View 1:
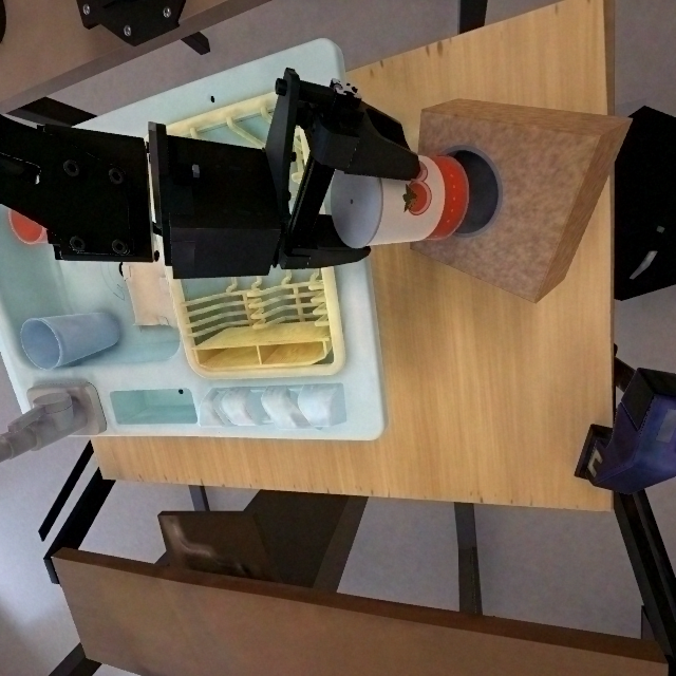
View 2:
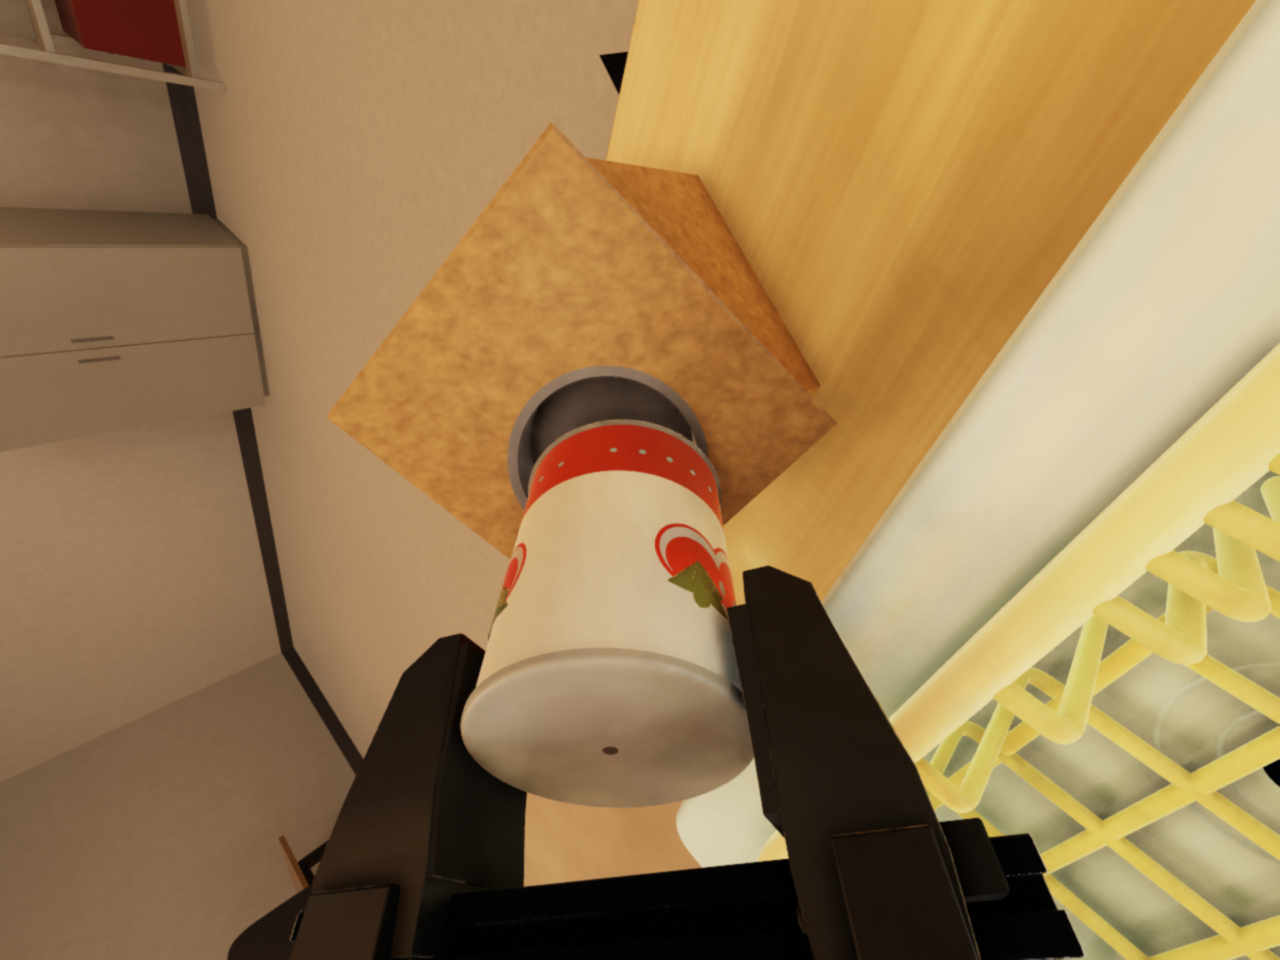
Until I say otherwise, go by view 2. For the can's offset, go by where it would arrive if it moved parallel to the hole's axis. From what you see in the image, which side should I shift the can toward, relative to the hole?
The left

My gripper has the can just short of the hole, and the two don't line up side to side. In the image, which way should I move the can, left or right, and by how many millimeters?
Left, 5 mm

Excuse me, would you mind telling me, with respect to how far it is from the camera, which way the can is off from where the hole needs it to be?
Too far from the camera

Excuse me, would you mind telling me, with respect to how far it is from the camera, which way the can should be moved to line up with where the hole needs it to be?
Nearer the camera

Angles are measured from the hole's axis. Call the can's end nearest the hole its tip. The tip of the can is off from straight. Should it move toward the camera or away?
away
